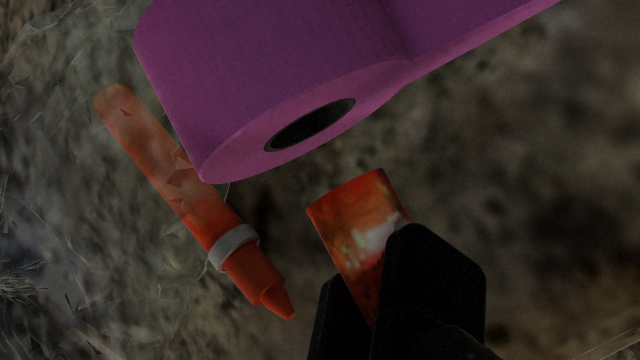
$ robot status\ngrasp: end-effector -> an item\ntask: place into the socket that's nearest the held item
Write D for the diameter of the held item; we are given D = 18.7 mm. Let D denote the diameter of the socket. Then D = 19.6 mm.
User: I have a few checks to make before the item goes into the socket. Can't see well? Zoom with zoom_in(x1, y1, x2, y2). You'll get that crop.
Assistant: zoom_in(210, 30, 460, 280)
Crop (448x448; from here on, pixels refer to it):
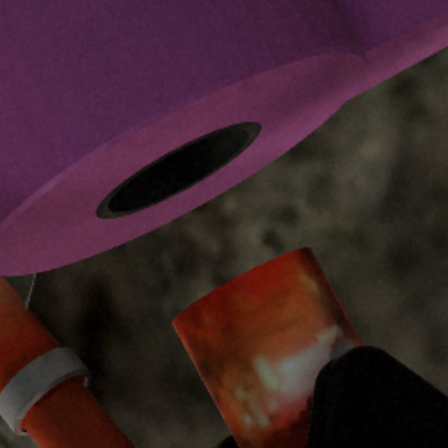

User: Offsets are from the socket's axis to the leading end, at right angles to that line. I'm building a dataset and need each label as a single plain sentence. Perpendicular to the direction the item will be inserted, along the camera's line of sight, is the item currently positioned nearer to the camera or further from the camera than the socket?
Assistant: It is positioned nearer to the camera.

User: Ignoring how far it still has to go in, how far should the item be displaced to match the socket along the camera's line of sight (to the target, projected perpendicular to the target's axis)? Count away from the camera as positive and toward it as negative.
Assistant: +2 mm

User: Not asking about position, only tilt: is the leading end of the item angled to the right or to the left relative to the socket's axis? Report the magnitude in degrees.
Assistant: 0°

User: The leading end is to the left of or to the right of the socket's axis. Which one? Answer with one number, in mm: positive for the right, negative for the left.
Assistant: 0

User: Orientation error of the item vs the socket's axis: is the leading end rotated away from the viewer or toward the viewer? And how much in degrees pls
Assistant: 0°
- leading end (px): (241, 286)
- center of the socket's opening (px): (179, 171)
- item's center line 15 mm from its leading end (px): (302, 397)
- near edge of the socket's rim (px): (170, 155)
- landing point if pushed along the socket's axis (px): (176, 167)
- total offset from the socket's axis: 2 mm
